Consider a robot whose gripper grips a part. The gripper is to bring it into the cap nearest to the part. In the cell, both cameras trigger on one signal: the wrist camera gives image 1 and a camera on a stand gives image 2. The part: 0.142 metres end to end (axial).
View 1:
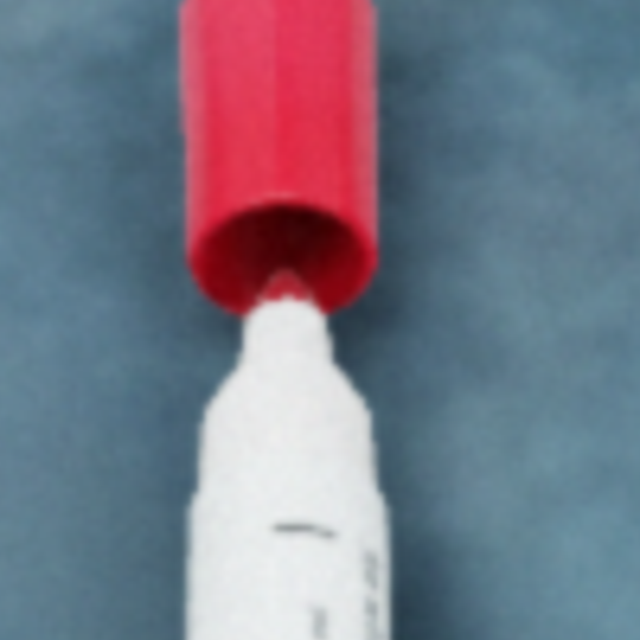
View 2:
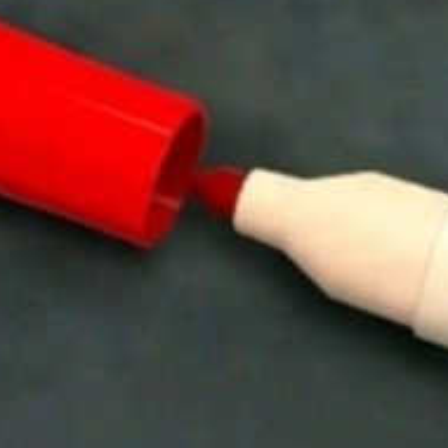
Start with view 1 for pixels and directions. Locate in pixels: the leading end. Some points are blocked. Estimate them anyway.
(285, 277)
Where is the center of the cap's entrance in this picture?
(283, 262)
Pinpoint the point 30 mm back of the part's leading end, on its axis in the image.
(288, 553)
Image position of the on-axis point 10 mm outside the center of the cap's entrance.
(285, 353)
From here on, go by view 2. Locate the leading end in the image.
(192, 181)
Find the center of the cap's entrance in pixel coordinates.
(175, 176)
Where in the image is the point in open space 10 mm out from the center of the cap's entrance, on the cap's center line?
(267, 211)
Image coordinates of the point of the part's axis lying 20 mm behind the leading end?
(379, 243)
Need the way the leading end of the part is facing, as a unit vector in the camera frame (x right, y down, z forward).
[-0.93, -0.29, 0.23]
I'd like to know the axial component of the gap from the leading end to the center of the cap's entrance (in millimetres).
2 mm
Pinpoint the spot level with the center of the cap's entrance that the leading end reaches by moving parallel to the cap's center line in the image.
(176, 175)
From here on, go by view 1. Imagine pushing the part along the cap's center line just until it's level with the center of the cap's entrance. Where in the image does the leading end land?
(284, 261)
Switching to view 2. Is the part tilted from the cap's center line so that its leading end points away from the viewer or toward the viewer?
away
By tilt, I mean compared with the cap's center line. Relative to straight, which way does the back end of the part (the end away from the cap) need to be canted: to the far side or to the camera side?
Far side
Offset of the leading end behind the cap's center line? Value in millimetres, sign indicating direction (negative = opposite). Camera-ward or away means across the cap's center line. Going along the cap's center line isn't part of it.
0
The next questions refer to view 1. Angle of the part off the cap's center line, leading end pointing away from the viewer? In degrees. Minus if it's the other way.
4
